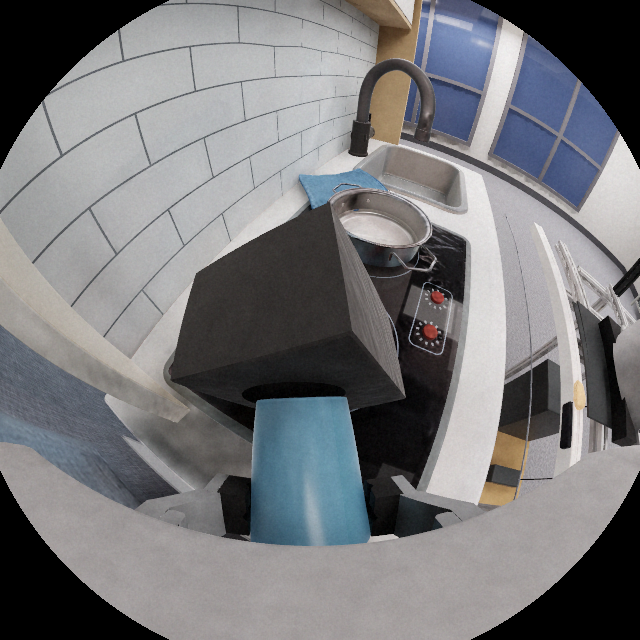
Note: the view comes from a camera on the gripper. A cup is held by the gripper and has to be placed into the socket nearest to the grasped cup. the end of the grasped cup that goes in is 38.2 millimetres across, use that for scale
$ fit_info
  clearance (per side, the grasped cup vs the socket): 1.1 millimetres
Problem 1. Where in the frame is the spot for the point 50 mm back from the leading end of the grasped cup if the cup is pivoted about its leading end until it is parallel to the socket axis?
[310, 539]
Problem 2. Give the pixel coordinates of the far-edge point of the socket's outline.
[294, 407]
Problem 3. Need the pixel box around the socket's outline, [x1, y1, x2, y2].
[241, 381, 345, 407]
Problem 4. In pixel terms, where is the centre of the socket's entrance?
[293, 397]
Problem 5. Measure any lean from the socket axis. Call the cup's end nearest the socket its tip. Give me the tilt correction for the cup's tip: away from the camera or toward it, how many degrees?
Away from the camera, 9.8°
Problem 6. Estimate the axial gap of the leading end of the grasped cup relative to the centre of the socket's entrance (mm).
3 mm
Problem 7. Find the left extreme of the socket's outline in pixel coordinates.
[242, 397]
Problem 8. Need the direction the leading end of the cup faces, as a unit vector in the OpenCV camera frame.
[-0.06, -0.93, 0.37]
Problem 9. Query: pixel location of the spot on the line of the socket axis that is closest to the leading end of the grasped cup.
[294, 405]
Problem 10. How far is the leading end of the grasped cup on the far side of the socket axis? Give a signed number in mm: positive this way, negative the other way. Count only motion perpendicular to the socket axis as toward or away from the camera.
-9
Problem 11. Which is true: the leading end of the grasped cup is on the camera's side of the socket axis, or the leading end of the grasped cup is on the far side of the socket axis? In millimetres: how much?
camera's side, 9 mm
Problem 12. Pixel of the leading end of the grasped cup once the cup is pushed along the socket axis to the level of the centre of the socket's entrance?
[301, 391]
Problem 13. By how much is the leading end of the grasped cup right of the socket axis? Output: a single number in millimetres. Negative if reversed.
3
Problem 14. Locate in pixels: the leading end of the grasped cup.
[301, 400]
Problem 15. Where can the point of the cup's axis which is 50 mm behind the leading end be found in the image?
[310, 530]
